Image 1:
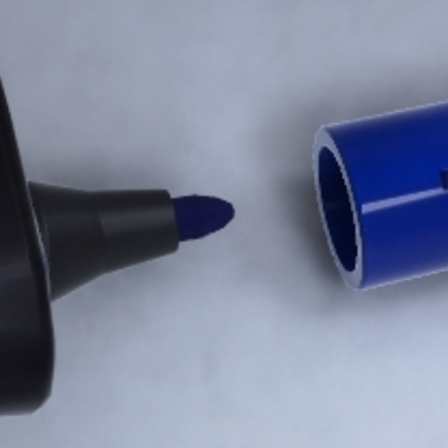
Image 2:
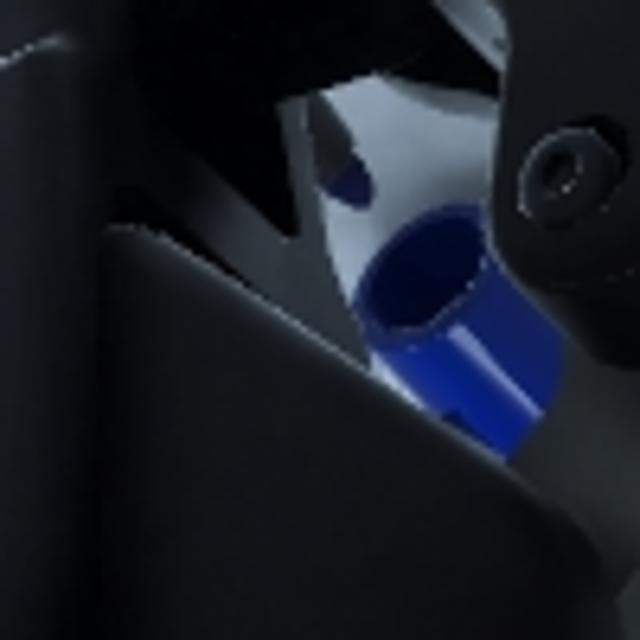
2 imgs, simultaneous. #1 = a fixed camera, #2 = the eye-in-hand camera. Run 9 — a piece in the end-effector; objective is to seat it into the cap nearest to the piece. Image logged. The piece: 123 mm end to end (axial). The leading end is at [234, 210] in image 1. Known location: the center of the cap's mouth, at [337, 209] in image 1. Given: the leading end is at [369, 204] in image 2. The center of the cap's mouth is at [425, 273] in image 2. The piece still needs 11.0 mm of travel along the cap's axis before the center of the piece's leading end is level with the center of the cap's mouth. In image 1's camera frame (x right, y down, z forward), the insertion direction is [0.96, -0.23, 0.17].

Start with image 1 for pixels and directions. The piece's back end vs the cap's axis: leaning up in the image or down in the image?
up
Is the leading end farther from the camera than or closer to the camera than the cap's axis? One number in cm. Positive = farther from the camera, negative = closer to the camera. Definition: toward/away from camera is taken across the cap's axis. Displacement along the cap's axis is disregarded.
-0.09
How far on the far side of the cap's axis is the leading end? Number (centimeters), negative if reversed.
-0.09
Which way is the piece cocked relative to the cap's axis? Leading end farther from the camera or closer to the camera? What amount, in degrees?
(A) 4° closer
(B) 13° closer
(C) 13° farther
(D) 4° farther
D
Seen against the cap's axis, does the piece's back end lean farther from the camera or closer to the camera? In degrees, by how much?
4° closer
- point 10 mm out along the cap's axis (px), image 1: [246, 229]
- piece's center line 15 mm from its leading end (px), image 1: [95, 233]
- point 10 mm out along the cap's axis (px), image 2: [363, 204]
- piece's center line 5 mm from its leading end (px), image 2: [338, 171]
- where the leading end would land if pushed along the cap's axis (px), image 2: [438, 280]
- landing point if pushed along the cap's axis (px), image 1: [335, 188]
